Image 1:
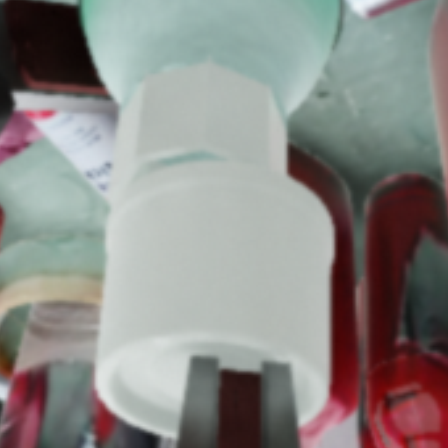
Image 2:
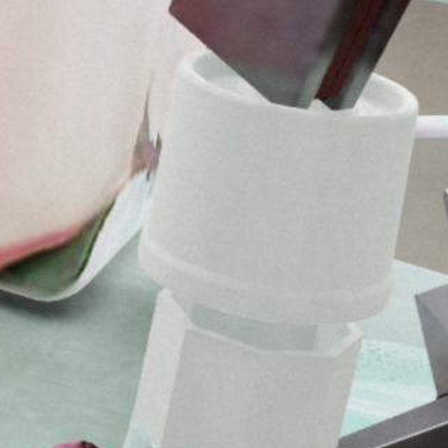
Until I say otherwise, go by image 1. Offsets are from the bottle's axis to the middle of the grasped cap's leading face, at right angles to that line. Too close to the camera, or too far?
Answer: Too close.
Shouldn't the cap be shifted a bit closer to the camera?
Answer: No
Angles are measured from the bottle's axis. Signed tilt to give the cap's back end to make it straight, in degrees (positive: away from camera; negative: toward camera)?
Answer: -3°
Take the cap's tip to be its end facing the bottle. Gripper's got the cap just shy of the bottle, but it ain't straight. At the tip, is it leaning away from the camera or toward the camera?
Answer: Toward
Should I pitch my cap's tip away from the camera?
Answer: Yes.
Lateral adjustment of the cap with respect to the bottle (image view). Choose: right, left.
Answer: Left
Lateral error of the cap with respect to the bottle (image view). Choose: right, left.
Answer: Right
